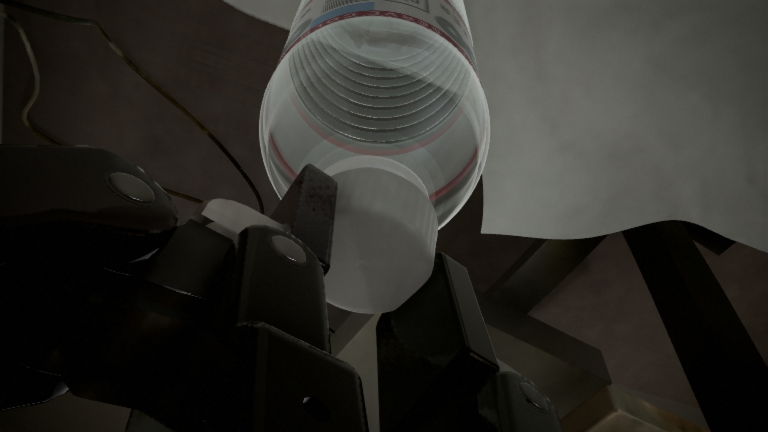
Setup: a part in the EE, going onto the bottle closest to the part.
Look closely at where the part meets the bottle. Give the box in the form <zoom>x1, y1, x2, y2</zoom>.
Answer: <zoom>200, 0, 540, 340</zoom>
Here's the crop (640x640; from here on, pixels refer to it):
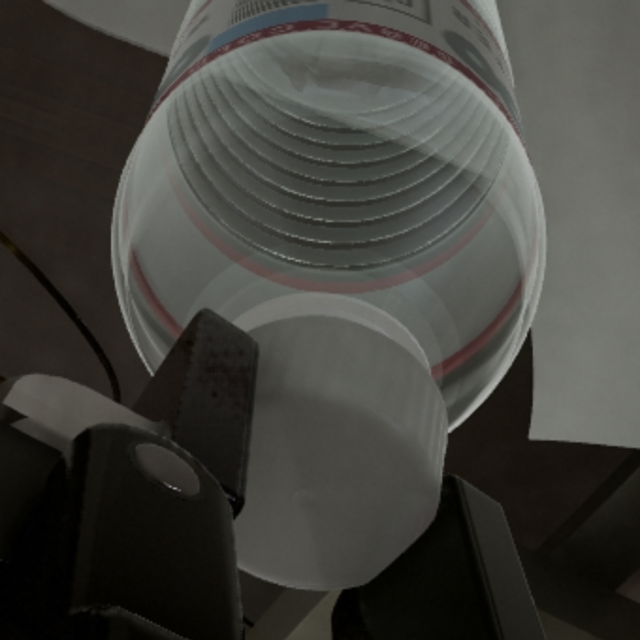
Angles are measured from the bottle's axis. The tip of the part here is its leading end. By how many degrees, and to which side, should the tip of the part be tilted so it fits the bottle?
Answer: 5.7° to the left
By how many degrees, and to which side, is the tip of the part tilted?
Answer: 5.7° to the right
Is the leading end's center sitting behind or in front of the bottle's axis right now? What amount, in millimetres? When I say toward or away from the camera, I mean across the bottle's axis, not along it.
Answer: in front, 8.4 mm
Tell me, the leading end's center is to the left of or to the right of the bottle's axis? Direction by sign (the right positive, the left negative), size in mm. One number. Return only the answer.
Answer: 0.7
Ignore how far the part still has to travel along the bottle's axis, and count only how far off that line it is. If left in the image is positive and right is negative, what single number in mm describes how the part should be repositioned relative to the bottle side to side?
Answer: +0.7 mm
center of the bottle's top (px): (318, 396)
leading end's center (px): (322, 423)
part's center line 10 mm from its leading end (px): (308, 481)
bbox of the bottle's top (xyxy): [203, 298, 432, 483]
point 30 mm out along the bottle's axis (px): (305, 564)
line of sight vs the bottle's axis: 36.2°
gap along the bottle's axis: 16.6 mm
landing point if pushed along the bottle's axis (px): (328, 340)
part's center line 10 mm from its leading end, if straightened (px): (318, 483)
